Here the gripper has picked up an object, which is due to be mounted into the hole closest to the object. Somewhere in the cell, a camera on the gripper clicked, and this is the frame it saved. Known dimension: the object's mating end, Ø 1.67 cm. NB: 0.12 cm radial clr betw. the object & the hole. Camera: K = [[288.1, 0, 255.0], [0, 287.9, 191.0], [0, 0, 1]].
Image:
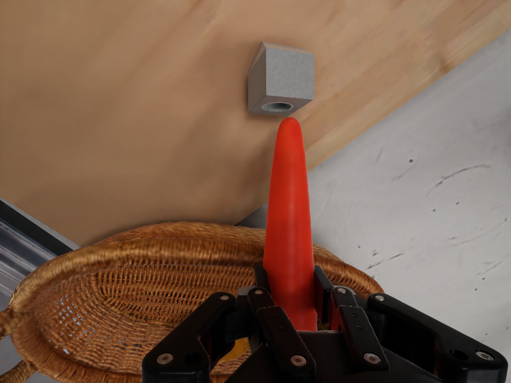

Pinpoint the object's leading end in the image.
(289, 117)

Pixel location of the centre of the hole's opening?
(277, 107)

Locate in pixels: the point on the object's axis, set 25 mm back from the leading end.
(290, 154)

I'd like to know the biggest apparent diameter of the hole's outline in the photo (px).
27

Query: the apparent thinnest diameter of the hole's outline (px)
8

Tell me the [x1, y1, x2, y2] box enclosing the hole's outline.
[263, 102, 291, 111]

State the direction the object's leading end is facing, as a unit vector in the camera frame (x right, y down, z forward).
[-0.02, -1.00, -0.02]

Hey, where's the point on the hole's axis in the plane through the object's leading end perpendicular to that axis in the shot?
(277, 119)

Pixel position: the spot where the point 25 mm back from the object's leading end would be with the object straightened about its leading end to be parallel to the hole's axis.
(289, 154)

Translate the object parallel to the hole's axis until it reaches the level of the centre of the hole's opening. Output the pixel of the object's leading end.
(289, 104)

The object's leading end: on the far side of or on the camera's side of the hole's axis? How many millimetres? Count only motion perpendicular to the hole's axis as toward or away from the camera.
Hard to tell from this view: probably between 13 mm to the camera's side and 3 mm to the camera's side. A closer look or another angle would help.

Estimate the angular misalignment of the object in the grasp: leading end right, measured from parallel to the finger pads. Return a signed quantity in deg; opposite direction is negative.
-2

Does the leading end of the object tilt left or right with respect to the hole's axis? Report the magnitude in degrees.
0°

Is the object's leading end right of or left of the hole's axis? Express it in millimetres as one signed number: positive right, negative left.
8

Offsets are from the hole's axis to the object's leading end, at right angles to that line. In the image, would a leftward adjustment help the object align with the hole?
Yes
